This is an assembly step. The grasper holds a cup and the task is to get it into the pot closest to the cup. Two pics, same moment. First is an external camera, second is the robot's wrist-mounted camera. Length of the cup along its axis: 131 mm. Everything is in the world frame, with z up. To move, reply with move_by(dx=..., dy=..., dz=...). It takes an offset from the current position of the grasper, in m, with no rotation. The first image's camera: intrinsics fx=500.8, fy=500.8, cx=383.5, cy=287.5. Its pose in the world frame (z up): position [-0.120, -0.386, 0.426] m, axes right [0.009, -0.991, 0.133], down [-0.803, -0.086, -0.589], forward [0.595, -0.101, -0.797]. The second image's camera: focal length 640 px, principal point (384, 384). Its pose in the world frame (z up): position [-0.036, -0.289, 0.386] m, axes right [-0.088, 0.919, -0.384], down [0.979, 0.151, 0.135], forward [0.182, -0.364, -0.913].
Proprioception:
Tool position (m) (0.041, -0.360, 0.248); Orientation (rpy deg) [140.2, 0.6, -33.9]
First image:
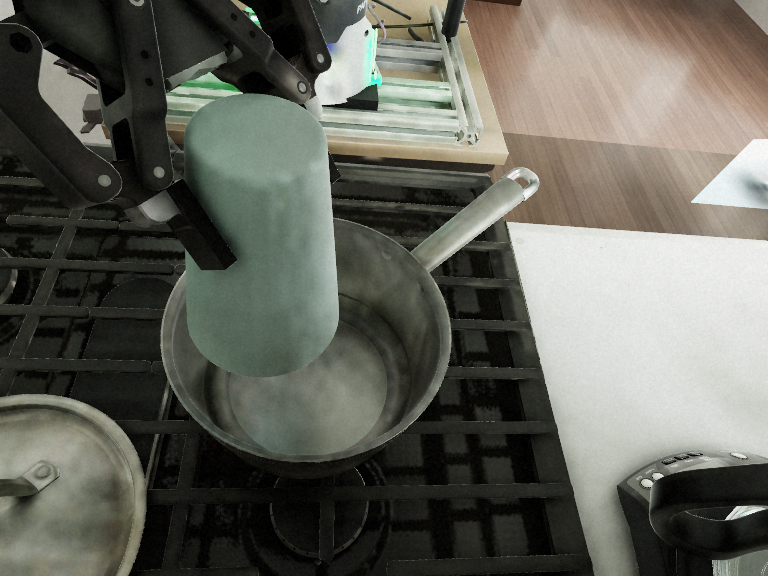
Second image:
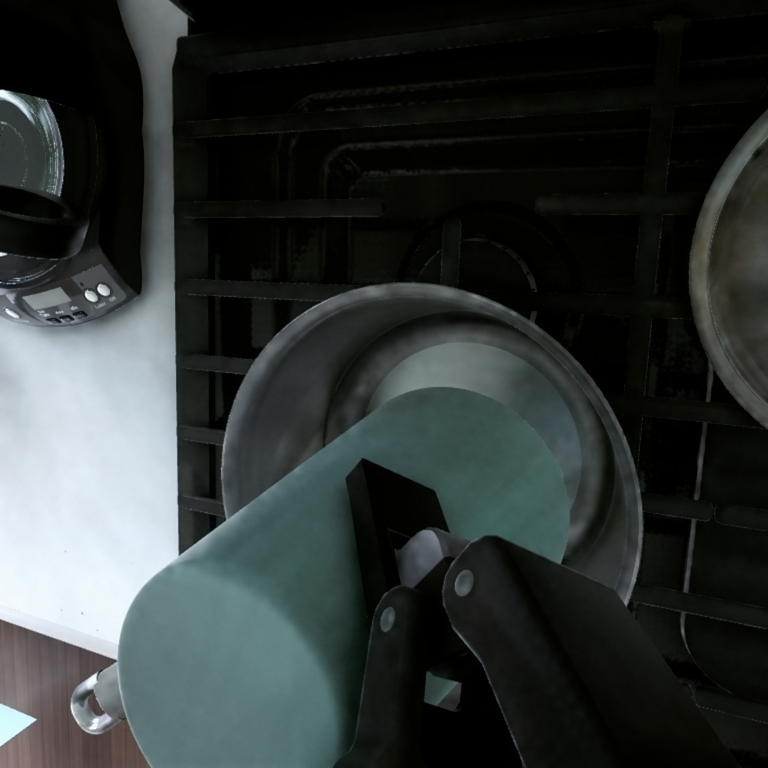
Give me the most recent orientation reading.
[140.2, 0.6, -33.9]
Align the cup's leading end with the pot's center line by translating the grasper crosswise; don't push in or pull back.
move_by(dx=0.017, dy=-0.028, dz=0.000)
